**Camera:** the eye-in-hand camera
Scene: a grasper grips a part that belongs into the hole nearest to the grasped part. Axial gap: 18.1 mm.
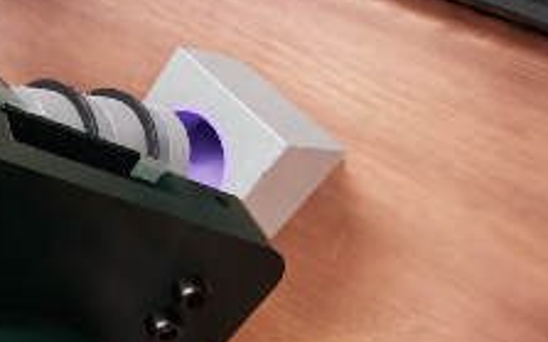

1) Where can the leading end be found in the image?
[146, 152]
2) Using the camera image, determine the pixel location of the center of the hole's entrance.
[178, 164]
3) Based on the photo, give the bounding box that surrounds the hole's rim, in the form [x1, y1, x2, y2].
[137, 110, 224, 218]
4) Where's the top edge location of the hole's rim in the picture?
[181, 110]
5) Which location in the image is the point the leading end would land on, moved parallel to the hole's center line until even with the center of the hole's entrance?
[177, 154]
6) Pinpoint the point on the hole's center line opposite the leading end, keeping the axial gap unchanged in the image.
[147, 162]
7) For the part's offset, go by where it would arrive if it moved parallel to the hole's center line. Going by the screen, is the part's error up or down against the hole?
The error is up on the screen.
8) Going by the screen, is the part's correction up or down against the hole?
The correction is down on the screen.
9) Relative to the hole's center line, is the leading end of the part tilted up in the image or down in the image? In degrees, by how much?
1.1° up
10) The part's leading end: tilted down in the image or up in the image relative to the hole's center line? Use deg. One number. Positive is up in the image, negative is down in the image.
+1.1
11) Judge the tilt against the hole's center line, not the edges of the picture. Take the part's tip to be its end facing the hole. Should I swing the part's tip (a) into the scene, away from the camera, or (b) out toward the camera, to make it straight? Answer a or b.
b
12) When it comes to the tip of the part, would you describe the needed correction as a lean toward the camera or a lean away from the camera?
Toward
